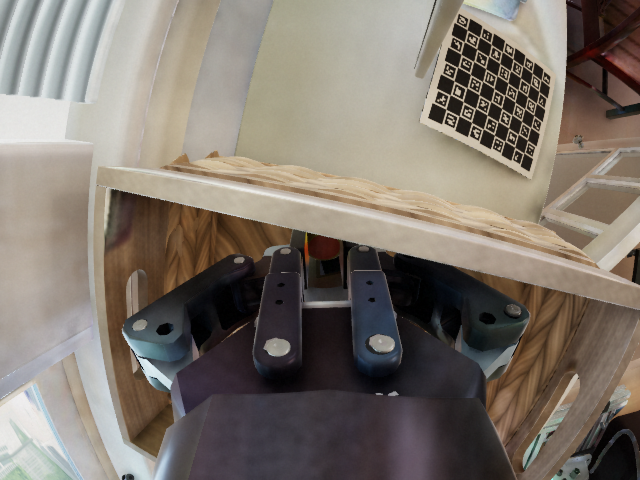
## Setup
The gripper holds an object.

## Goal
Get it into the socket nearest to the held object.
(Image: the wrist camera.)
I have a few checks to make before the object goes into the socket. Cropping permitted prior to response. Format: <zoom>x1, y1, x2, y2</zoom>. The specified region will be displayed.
<zoom>270, 200, 370, 300</zoom>
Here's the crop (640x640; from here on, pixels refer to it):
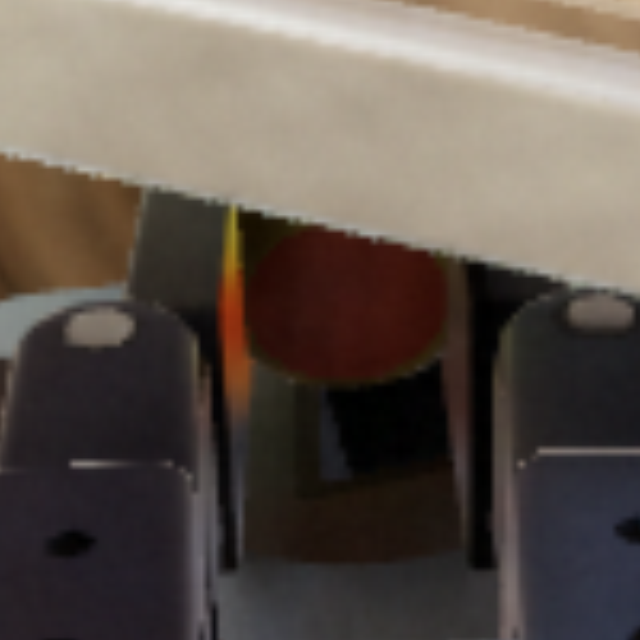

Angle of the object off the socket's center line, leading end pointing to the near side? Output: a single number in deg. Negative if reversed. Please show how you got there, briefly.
If it were straight, the object would be seen about 63° from end-on
It's seen about 50° from end-on
Its rear end leans 63 - 50 = 13° to the near side, so its leading end points to the far side
Answer: -13

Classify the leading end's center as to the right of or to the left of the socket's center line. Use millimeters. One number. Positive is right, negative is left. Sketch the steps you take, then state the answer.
Leading end at [345, 318], socket at [432, 395]
Gap along the axis ≈ 8.5 mm
Pushed straight in, it lands at [368, 399]
Its miss has a component of 62.5 px left
Scale that way ≈ 11.28 px/mm
Offset = 62.5 / 11.28 = 5.5 mm
Answer: -5.5

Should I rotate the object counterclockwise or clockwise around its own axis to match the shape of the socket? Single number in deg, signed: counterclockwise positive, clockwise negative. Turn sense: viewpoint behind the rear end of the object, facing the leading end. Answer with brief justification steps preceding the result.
Across its leading end, its midline runs from [235, 323] to [454, 314]
Matched to the socket, that would run from [235, 324] to [454, 313]
So it's rolled about 1° clockwise
Answer: 1

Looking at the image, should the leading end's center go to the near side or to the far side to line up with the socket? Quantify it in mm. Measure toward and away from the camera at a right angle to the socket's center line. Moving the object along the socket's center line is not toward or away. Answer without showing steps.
Near side, 2.3 mm

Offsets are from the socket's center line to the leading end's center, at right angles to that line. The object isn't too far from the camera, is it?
Yes, it is.

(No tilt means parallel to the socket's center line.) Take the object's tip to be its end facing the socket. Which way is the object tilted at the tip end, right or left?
Left

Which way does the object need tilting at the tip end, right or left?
Right
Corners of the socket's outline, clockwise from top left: [318, 365], [532, 314], [559, 428], [321, 483]
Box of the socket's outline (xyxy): [318, 314, 559, 483]
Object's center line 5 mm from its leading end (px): [343, 274]
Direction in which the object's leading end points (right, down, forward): [0.03, 0.79, 0.62]
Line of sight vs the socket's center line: 60°
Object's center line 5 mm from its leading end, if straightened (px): [330, 269]
